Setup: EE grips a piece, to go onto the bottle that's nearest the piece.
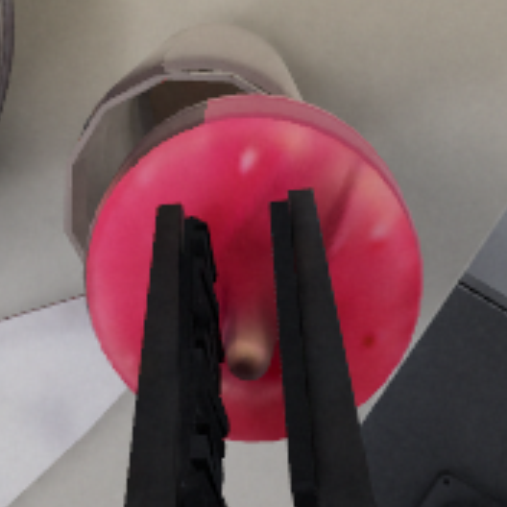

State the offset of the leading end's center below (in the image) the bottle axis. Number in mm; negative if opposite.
7.3
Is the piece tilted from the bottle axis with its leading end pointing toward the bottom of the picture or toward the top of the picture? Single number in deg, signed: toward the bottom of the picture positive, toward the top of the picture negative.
0
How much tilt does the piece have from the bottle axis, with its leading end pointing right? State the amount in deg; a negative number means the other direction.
1
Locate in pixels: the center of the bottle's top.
(193, 203)
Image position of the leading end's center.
(253, 252)
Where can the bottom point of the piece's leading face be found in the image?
(253, 403)
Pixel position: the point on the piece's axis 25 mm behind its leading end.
(248, 284)
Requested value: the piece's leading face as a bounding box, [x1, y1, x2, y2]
[97, 94, 411, 402]
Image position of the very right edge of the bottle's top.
(325, 203)
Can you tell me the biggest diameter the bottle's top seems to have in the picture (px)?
262
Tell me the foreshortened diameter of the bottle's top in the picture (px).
255
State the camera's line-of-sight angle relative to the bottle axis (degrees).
10
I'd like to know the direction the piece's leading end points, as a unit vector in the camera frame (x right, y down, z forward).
[0.04, -0.16, 0.99]
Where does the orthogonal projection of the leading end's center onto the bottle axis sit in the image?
(188, 215)
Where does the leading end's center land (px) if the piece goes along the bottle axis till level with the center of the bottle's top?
(254, 238)
